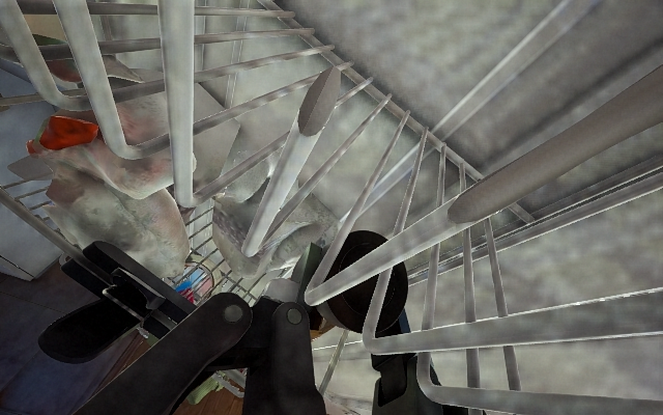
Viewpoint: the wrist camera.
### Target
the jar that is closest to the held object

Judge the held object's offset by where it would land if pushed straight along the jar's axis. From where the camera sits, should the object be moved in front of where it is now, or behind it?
in front
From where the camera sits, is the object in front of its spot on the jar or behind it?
behind
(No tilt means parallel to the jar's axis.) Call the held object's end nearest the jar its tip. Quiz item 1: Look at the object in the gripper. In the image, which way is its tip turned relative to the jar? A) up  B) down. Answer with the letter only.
A
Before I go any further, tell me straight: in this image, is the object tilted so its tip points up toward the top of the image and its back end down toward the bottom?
Yes
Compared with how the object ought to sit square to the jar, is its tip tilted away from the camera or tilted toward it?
Away from the camera
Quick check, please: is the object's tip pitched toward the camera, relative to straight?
No
